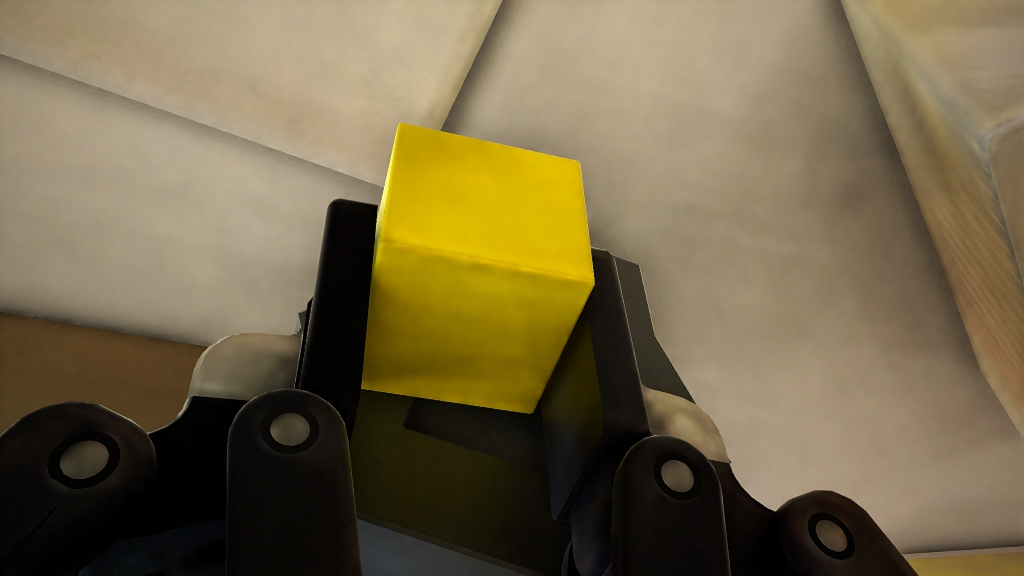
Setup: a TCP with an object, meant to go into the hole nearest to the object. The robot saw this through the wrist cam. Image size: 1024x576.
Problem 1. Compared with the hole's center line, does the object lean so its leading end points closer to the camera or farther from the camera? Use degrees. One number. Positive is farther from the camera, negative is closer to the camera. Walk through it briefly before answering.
Leading end at (446, 334)
20 mm back along its center line: (476, 244)
If it were straight, that would be at (478, 242)
The difference has a component of 2.2 px closer to the camera
At about 3.95 px/mm, that's 2.2 / 3.95 = 0.6 mm
Its back end leans asin(0.6 / 20) = 2° that way, so its leading end points farther from the camera
=> 2
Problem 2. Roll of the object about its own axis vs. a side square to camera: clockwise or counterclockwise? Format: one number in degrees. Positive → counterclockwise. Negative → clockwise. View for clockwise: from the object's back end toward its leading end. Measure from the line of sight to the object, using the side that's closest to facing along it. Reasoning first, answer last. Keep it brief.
Across its leading end, its midline runs from (358, 317) to (531, 349)
Square to the camera, that would run from (361, 306) to (530, 360)
So it's rolled about 11° counterclockwise
=> 11
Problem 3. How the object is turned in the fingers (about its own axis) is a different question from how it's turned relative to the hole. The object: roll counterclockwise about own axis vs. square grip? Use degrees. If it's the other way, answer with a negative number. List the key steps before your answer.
Across its leading end, its midline runs from (358, 317) to (531, 349)
Square in the fingers, that would run from (357, 320) to (531, 346)
So it's rolled about 3° clockwise
=> -3
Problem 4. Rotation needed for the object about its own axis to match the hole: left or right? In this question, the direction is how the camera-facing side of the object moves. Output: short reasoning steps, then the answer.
Across its leading end, its midline runs from (358, 317) to (531, 349)
Matched to the hole, that would run from (362, 305) to (530, 362)
So it's rolled about 12° right
=> left
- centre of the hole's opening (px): (518, 386)
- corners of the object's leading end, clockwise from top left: (368, 257), (528, 289), (534, 419), (346, 388)
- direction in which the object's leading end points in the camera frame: [-0.27, 0.71, 0.65]
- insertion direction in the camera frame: [-0.29, 0.73, 0.62]
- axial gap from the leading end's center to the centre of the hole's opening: 7.9 mm
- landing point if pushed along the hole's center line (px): (435, 365)
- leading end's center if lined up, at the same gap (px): (532, 355)
